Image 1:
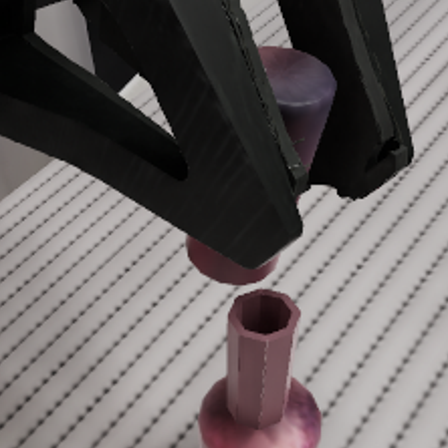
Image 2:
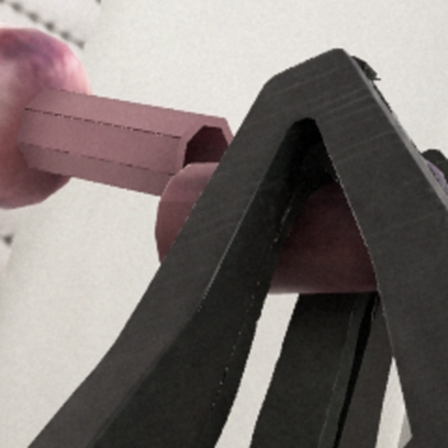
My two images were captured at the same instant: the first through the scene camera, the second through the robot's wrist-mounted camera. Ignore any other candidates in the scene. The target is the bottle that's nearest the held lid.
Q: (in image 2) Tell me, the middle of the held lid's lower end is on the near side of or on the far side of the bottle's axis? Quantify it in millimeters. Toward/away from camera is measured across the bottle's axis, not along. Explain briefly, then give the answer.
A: Image 2: leading end at (194, 229), bottle at (206, 159)
Image 1: leading end at (230, 253), bottle at (263, 314)
Let g be the gap along the axis, d the offset away from image 2's camera, and s the offset downward in image 2
s ≈ 8.9 mm
In image 2 it looks 0.3 mm out along the axis: 0.76 g + 0.65 d - 0.02 s = 0.3
In image 1 it looks 10.4 mm out along the axis: 0.66 g - 0.71 d + 0.24 s = 10.4
Solving: g = 5.9 mm, d = -6.2 mm
Answer: near side, 6.2 mm
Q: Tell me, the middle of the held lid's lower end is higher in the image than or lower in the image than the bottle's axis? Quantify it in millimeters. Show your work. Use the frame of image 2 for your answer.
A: Leading end at (194, 229), bottle at (206, 159)
Gap along the axis ≈ 5.9 mm
Pushed straight on, it lands at (159, 221)
Its miss has a component of 69.8 px toward the bottom of the picture
Scale that way ≈ 7.83 px/mm
Offset = 69.8 / 7.83 = 8.9 mm
Answer: lower, 8.9 mm
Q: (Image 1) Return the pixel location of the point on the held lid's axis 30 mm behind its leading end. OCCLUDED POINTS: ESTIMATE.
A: (274, 98)
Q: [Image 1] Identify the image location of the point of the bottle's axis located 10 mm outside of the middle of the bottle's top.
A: (267, 273)
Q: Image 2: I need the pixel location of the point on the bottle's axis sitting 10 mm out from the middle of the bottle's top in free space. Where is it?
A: (266, 171)
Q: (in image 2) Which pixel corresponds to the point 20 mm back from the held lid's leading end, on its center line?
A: (326, 226)
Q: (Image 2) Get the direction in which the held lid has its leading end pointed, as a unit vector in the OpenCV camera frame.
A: [-0.84, 0.07, 0.54]
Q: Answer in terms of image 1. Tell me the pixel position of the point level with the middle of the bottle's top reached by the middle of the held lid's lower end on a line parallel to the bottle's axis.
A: (230, 276)
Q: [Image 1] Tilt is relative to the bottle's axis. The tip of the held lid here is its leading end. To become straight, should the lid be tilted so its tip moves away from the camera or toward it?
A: It should be tilted so its tip moves toward the camera.
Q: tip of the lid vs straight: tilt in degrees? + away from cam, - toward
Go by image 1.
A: +3°
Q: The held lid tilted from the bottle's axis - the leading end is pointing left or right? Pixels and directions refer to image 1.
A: left
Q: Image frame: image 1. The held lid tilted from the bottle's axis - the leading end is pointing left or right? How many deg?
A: left, 11 degrees
